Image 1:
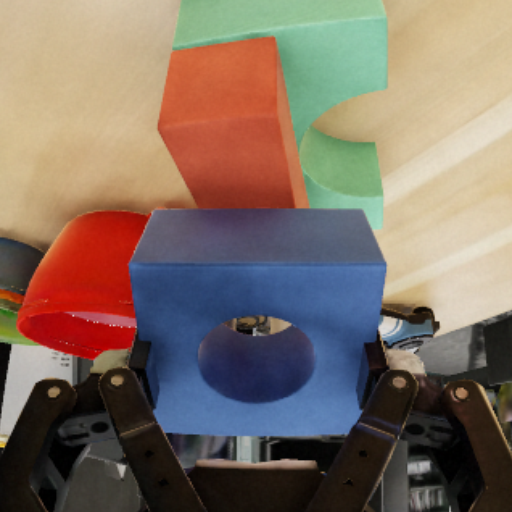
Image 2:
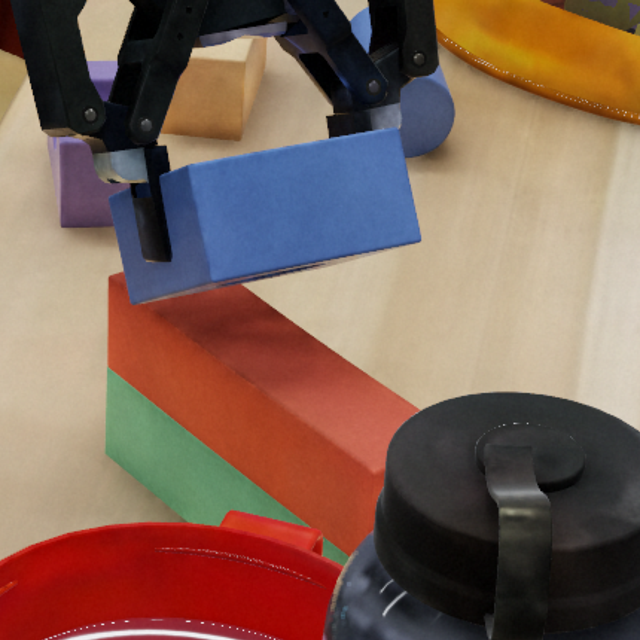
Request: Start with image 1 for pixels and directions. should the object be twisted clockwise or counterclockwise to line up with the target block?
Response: counterclockwise

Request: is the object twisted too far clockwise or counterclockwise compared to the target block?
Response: clockwise

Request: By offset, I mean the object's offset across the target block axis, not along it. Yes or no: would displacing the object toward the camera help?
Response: No

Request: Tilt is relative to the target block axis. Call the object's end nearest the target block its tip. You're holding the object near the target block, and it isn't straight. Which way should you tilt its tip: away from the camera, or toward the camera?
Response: toward
